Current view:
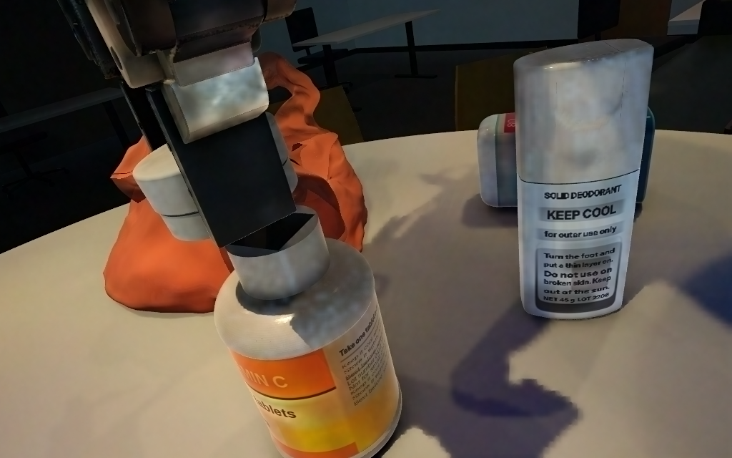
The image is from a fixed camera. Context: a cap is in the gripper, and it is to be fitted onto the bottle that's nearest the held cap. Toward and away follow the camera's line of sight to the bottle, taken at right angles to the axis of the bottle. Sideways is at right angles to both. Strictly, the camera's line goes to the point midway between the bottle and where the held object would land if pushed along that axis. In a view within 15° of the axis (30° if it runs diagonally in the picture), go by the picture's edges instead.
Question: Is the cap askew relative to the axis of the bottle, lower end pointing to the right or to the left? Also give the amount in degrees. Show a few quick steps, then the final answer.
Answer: Lower end at [235, 201]
10 mm back along its center line: [219, 170]
If it were straight, that would be at [222, 169]
The difference has a component of 3.5 px to the left
At about 3.73 px/mm, that's 3.5 / 3.73 = 0.9 mm
Its upper end leans asin(0.9 / 10) = 5° that way, so its lower end points to the right
So: Right, 5°
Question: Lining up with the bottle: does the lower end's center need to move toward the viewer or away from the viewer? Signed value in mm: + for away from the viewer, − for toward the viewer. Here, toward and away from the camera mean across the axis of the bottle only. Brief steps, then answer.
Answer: Lower end at [235, 201], bottle at [271, 228]
Gap along the axis ≈ 16.0 mm
Pushed straight on, it lands at [253, 246]
Its miss has a component of 10.7 px toward the viewer
Scale that way ≈ 1.47 px/mm
Offset = 10.7 / 1.47 = 7.3 mm
So: 7.3
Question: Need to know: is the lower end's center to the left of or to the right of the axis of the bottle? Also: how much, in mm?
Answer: Left, 7.2 mm
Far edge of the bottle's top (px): [263, 210]
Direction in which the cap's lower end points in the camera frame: [0.29, 0.82, 0.50]
